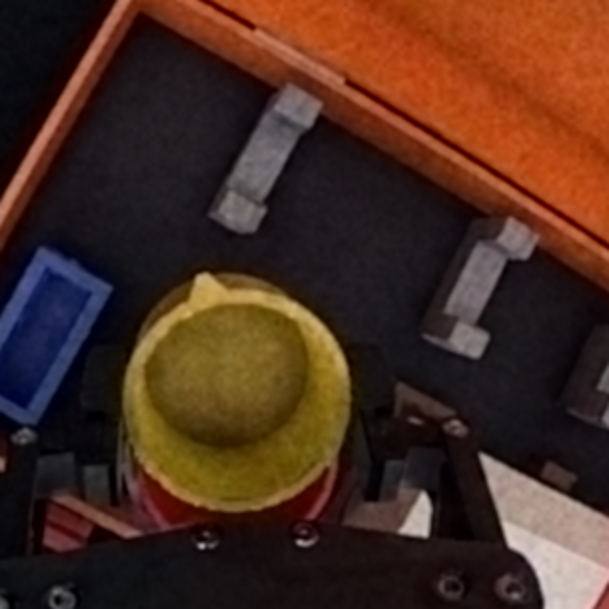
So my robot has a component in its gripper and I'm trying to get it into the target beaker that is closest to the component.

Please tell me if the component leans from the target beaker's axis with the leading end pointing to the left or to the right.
Right
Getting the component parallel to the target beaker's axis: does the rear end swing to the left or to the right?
Right
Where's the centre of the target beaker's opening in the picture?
(238, 462)
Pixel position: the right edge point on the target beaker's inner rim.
(329, 458)
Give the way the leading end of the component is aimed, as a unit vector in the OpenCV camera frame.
[0.02, 0.03, 1.00]
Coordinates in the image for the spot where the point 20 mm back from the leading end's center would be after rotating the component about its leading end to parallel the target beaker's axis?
(237, 379)
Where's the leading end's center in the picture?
(226, 366)
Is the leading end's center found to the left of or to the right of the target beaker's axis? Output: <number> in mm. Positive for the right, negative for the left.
-5
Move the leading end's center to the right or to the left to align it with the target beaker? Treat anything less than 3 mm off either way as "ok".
Right
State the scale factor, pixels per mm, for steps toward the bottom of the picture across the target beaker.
3.5
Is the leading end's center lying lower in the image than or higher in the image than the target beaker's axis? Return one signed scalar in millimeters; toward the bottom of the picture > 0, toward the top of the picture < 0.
-28
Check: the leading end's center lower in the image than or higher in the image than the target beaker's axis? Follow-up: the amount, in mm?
28 mm higher
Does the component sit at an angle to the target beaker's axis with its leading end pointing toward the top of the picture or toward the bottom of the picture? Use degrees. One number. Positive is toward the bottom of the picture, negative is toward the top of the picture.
-2
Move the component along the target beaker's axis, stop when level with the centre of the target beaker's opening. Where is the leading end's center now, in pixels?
(222, 361)
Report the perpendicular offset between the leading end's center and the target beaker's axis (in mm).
29
